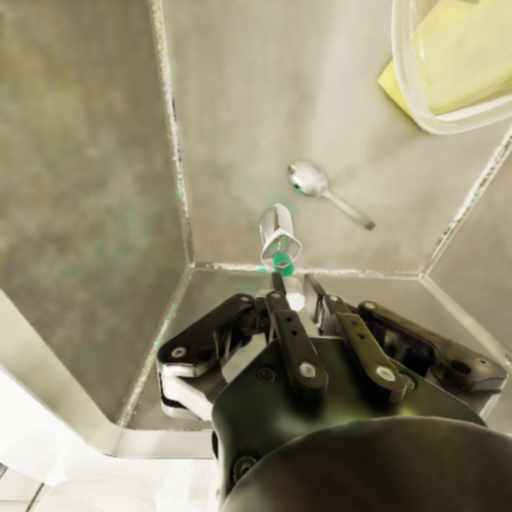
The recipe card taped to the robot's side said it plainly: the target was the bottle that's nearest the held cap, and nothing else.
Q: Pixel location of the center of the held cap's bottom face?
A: (287, 287)
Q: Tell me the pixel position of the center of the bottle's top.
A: (283, 269)
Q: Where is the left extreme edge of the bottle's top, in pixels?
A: (273, 271)
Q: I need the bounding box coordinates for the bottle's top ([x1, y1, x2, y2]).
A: [273, 261, 294, 277]
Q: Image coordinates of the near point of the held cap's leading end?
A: (285, 277)
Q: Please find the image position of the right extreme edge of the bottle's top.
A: (294, 267)
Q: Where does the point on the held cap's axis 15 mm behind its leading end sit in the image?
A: (290, 300)
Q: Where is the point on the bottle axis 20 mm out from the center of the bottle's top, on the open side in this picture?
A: (286, 282)
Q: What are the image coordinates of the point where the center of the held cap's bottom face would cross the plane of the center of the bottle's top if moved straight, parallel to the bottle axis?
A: (283, 266)
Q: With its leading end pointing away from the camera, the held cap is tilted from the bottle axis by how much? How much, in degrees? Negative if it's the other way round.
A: -1
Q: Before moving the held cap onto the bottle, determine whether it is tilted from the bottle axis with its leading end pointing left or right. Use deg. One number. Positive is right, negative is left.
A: -1
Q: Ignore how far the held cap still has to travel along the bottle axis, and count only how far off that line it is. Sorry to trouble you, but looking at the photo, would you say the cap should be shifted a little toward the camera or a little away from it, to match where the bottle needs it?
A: away
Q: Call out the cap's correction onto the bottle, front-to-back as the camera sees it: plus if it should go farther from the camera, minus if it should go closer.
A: +3.2 mm
